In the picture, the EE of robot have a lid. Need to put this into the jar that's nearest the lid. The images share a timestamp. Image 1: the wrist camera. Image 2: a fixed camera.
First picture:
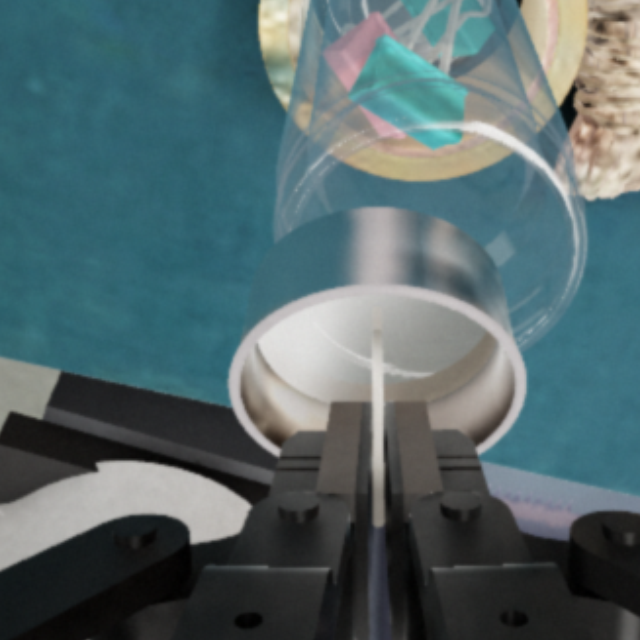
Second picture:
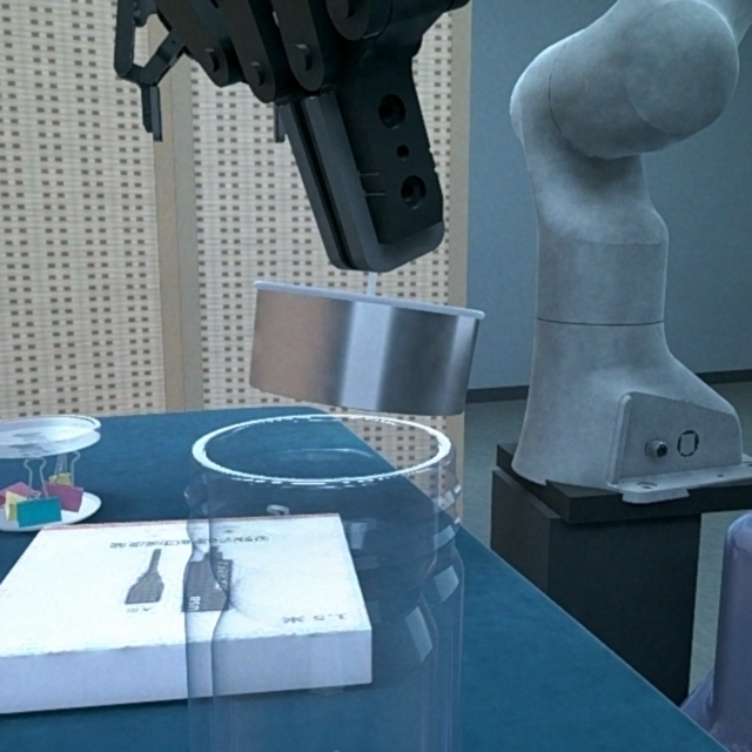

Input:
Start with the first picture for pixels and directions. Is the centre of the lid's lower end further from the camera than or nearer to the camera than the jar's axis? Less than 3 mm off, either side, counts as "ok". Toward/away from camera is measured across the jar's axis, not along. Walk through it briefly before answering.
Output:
The first picture: leading end at [377, 306], jar at [431, 260]
The second picture: leading end at [356, 396], jar at [323, 443]
Let g be the gap along the axis, d the offset away from the first picture's camera, and s the offset to the right in the first picture
s ≈ -10.7 mm
In the first picture it looks 7.8 mm out along the axis: 0.53 g + 0.85 d + 0.05 s = 7.8
In the second picture it looks 10.1 mm out along the axis: 0.97 g + 0.14 d + 0.22 s = 10.1
Solving: g = 12.6 mm, d = 2.0 mm
Answer: ok

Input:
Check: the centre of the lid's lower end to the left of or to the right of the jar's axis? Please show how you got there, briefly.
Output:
Leading end at [377, 306], jar at [431, 260]
Gap along the axis ≈ 12.6 mm
Pushed straight in, it lands at [377, 270]
Its miss has a component of 54.3 px to the left
Scale that way ≈ 5.08 px/mm
Offset = 54.3 / 5.08 = 10.7 mm
Answer: left

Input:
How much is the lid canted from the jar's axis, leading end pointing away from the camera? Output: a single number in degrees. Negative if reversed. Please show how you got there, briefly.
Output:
Leading end at [377, 306]
30 mm back along its center line: [378, 433]
If it were straight, that would be at [376, 411]
The difference has a component of 23.5 px further from the camera
At about 4.63 px/mm, that's 23.5 / 4.63 = 5.1 mm
Its back end leans asin(5.1 / 30) = 10° that way, so its leading end points nearer to the camera
Answer: -10

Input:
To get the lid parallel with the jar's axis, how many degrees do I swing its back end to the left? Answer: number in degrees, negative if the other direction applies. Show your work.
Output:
Leading end at [377, 306]
30 mm back along its center line: [378, 433]
If it were straight, that would be at [376, 411]
The difference has a component of 0.0 px to the right
At about 6.15 px/mm, that's 0.0 / 6.15 = 0.0 mm
Its back end leans asin(0.0 / 30) = 0° that way
Answer: 0
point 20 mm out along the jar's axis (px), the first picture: [436, 318]
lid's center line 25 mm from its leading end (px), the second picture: [371, 283]
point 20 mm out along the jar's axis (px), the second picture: [322, 358]
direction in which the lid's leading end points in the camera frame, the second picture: [-0.13, 0.99, 0.08]
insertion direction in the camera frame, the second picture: [0.00, 0.98, 0.18]
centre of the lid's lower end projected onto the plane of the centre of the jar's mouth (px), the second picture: [356, 451]

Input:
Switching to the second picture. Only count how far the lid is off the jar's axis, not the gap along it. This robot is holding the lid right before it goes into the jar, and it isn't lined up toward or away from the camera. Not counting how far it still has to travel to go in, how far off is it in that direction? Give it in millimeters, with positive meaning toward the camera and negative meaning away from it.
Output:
+7.8 mm
